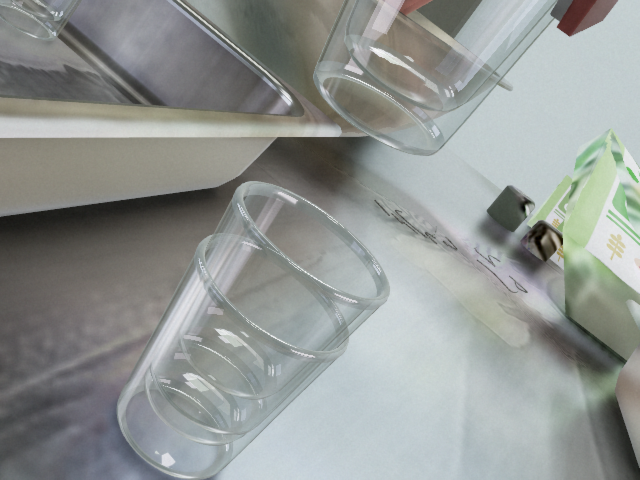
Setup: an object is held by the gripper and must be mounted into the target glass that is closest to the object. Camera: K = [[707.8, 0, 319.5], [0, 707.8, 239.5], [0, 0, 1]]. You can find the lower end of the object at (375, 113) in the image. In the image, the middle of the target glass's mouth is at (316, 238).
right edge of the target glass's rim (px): (385, 289)
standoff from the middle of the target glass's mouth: 36 mm

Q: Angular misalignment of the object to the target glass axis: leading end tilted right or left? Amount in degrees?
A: right, 4 deg

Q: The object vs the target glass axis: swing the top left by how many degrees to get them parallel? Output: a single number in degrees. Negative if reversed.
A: -4
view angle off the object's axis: 72 deg
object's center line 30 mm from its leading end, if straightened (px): (444, 19)
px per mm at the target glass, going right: 3.6

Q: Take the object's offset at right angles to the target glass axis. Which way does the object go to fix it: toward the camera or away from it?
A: Toward the camera, 8 mm.

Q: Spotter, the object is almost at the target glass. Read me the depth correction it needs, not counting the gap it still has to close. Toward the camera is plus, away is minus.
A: +8 mm
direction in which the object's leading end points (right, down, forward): [-0.47, 0.74, 0.48]
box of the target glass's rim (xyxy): [244, 184, 385, 296]
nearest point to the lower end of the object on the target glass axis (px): (395, 133)
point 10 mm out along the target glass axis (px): (337, 210)
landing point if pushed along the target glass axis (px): (300, 215)

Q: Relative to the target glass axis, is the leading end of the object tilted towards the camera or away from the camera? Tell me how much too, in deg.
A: away, 10 deg

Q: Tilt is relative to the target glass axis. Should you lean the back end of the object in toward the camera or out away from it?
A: away
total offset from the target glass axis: 11 mm
